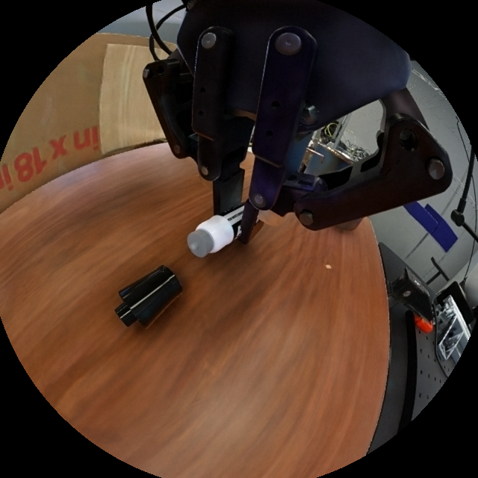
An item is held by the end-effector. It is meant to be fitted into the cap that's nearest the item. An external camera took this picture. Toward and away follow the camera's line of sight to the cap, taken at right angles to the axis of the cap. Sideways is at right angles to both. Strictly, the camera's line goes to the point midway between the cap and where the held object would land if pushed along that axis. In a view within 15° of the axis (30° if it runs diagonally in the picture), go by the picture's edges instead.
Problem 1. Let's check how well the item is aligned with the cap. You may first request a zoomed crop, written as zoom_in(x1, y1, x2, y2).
zoom_in(110, 200, 260, 350)
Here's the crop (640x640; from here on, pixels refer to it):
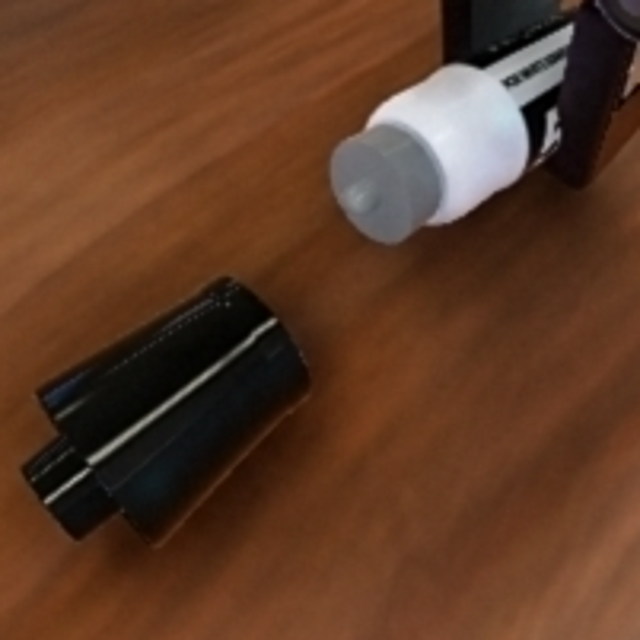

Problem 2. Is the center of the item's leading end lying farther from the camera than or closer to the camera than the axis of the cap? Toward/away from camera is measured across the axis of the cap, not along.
closer

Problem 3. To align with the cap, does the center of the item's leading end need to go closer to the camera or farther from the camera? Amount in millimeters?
3.5 mm farther

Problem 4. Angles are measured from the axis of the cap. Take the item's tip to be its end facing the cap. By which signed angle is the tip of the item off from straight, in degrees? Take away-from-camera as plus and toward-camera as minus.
-3.9°

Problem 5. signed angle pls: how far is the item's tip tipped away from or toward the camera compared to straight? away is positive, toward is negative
-3.9°

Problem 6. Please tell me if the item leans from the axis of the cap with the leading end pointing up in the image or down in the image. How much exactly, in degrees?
1.8 degrees up

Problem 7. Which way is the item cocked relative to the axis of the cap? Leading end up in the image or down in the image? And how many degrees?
1.8 degrees up

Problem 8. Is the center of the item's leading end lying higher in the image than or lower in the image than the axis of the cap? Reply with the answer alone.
higher

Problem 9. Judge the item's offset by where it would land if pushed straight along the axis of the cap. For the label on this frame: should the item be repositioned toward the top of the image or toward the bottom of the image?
Bottom

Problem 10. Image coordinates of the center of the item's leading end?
x=346, y=208

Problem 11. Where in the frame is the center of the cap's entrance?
x=261, y=337

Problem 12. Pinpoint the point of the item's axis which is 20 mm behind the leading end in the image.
x=457, y=137

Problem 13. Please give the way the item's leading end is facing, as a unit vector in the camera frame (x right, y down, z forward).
[-0.53, 0.41, -0.75]

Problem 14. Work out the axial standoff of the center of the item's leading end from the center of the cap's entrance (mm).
15.4

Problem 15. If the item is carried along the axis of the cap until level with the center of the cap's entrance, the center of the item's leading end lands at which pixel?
x=237, y=285

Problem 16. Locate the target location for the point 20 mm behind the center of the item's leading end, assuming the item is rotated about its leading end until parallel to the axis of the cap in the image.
x=460, y=129
